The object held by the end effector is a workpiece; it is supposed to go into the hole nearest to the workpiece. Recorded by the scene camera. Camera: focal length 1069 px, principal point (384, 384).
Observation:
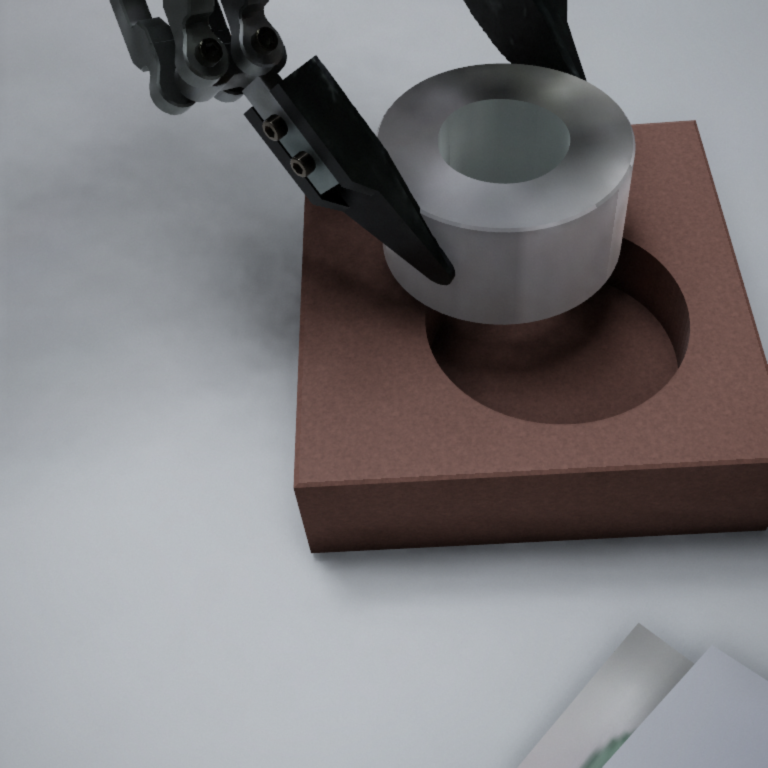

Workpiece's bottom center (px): (500, 236)
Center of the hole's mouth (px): (556, 316)
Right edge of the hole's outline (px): (690, 322)
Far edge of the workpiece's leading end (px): (506, 158)
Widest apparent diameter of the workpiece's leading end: 237 px
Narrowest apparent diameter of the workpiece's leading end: 166 px
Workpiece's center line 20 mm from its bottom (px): (502, 179)
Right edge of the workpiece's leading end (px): (621, 241)
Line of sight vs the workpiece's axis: 46 degrees
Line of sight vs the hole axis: 40 degrees
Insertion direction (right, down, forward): [0.07, 0.60, 0.80]
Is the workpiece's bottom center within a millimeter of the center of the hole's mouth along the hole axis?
Yes
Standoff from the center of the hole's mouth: 1 mm
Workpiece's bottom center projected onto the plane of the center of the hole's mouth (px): (500, 239)
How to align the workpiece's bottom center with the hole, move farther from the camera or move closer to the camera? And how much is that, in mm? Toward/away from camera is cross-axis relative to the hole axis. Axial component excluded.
26 mm closer
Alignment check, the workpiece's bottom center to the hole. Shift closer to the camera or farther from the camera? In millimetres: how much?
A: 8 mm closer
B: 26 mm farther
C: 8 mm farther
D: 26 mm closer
D
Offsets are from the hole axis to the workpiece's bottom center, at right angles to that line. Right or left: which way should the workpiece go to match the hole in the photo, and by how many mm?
Right, 15 mm
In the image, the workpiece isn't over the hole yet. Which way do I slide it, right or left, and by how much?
Right, 15 mm
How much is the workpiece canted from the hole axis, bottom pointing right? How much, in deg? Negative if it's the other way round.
0
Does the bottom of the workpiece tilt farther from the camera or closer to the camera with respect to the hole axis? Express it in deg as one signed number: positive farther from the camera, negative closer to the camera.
-1
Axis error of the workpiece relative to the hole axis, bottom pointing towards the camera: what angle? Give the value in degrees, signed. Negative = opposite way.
1
